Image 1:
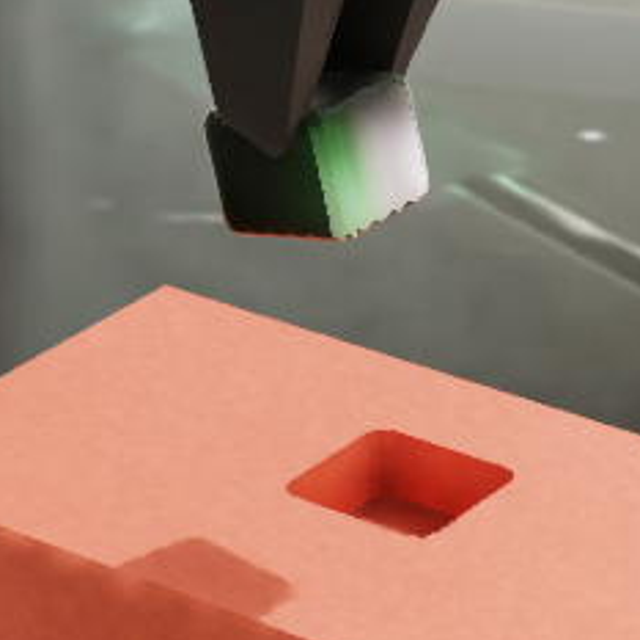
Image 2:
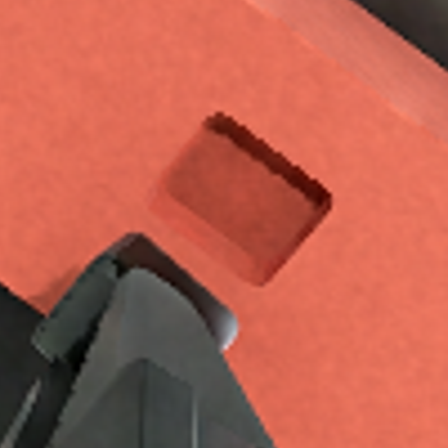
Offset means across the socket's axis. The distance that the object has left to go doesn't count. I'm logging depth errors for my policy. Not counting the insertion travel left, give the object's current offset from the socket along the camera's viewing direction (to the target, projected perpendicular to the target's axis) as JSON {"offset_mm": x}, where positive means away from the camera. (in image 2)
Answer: {"offset_mm": 2.9}

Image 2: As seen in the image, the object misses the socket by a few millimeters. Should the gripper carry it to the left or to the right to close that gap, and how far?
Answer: To the right, 3.6 mm

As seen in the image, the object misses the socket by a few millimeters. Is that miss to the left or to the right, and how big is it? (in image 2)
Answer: To the left, 3.6 mm

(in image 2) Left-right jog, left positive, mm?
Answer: -3.6 mm

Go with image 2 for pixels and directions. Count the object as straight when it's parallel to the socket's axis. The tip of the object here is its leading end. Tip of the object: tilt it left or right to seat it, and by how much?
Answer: Left by 11°

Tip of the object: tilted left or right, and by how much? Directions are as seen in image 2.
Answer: Right by 11°

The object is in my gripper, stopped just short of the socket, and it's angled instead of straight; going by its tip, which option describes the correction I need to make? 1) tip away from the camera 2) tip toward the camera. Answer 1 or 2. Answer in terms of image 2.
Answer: 2

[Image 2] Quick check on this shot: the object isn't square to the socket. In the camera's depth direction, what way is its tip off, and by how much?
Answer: Away from the camera, 4°
